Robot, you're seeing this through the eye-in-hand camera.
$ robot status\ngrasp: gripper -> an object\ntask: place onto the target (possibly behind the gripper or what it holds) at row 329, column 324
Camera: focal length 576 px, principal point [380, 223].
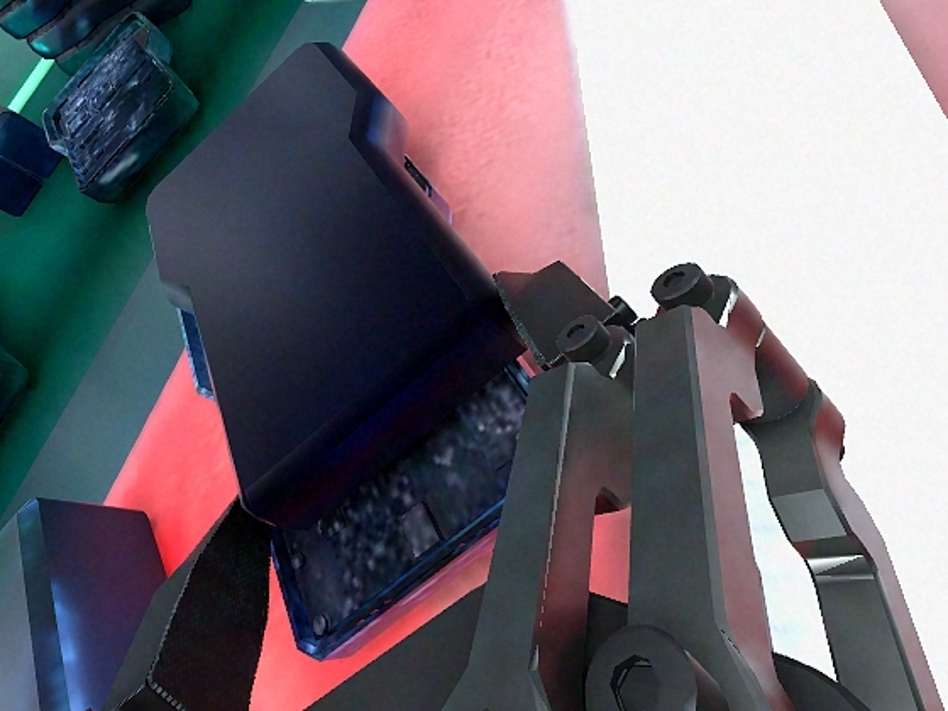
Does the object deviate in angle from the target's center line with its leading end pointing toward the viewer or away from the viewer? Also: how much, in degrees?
Toward, 1°
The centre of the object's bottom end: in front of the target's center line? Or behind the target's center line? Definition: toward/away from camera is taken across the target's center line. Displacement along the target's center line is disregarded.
Behind
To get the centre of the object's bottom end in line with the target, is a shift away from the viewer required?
No
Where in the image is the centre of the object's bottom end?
[319, 255]
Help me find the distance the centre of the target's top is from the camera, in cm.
18.0 cm
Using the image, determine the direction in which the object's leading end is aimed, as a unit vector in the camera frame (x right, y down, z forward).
[0.54, 0.46, 0.70]
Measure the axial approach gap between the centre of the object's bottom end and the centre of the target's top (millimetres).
2 mm
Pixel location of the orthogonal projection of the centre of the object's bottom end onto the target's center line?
[320, 327]
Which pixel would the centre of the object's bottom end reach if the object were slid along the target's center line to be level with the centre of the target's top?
[322, 258]
